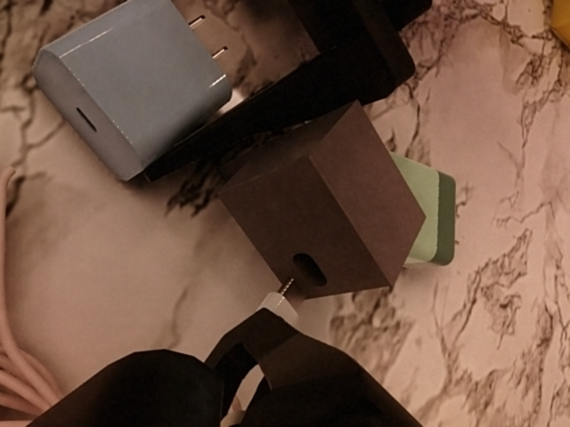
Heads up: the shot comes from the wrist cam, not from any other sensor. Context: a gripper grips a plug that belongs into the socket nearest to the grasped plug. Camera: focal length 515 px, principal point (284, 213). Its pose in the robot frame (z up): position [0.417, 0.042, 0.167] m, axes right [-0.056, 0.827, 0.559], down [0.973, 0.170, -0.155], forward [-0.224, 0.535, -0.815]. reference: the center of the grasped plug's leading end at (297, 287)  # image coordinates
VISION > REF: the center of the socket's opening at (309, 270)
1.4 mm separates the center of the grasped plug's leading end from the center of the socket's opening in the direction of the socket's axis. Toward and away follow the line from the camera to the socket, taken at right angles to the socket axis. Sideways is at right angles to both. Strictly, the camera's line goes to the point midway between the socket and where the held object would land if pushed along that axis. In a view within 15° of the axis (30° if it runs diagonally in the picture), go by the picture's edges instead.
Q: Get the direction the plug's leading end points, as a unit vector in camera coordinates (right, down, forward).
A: [0.50, -0.62, 0.61]

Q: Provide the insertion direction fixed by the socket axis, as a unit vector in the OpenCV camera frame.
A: [0.46, -0.57, 0.68]

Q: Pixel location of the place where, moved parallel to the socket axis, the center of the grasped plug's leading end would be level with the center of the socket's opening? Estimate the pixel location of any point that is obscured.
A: (299, 283)

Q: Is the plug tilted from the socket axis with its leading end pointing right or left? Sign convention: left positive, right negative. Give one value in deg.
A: -0.7

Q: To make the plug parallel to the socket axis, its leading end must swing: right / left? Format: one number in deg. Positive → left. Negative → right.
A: +0.7

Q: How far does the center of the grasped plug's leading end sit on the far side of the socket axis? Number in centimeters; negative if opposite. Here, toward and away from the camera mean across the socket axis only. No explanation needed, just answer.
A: +0.76

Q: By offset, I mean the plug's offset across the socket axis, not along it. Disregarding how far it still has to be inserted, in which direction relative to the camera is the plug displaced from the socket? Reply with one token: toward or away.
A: away

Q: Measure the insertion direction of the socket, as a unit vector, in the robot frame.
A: [-0.73, 0.65, -0.20]

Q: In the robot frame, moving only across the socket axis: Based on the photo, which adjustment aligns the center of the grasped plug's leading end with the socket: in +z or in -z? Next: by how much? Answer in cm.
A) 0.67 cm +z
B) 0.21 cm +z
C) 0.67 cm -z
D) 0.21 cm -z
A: A

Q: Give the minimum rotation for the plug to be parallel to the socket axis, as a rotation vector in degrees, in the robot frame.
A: [-3, -4, -2]

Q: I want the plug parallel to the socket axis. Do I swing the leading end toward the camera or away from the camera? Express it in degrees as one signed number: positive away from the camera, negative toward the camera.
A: +5.3

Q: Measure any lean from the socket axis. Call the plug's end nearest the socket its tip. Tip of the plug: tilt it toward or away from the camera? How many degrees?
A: Away, 5.3°

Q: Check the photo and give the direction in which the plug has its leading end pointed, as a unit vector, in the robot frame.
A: [-0.77, 0.63, -0.12]
